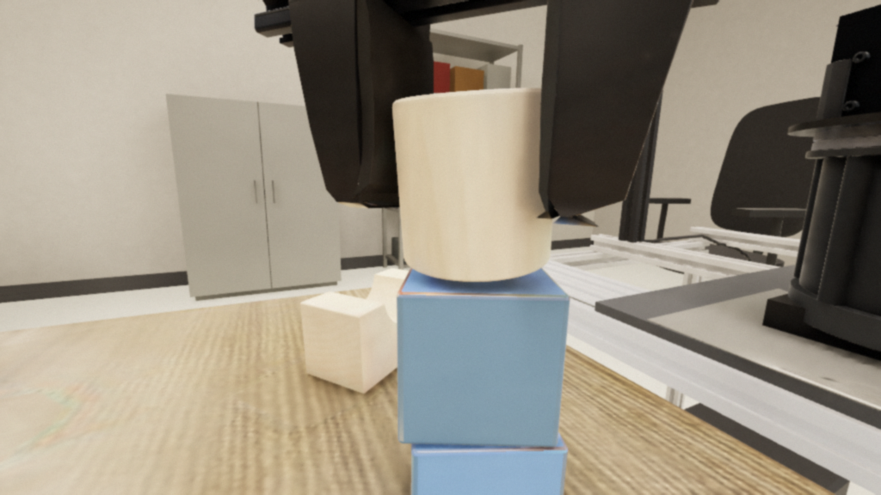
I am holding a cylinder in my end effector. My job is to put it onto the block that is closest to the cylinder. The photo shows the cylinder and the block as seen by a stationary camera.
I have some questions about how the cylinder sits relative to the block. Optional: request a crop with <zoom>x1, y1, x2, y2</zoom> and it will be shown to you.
<zoom>320, 20, 630, 330</zoom>
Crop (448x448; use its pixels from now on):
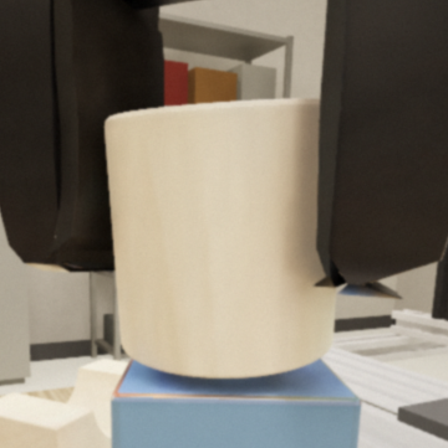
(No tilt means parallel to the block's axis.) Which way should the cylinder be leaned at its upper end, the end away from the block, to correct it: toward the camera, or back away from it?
Back away from it
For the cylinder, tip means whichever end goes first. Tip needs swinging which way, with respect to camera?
Toward the camera.
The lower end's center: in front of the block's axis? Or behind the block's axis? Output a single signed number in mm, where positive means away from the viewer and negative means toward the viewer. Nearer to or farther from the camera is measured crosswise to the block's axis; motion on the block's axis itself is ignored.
-0.2
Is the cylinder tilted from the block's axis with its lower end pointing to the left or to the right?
Right
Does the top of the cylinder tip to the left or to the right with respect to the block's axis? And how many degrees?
3 degrees left
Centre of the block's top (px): [228, 364]
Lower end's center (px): [225, 337]
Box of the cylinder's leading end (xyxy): [121, 308, 332, 380]
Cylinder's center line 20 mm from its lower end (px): [223, 192]
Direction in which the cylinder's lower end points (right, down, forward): [0.04, 0.95, 0.32]
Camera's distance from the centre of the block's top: 7.8 cm
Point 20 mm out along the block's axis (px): [233, 222]
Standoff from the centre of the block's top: 4.0 mm
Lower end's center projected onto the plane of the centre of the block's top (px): [224, 364]
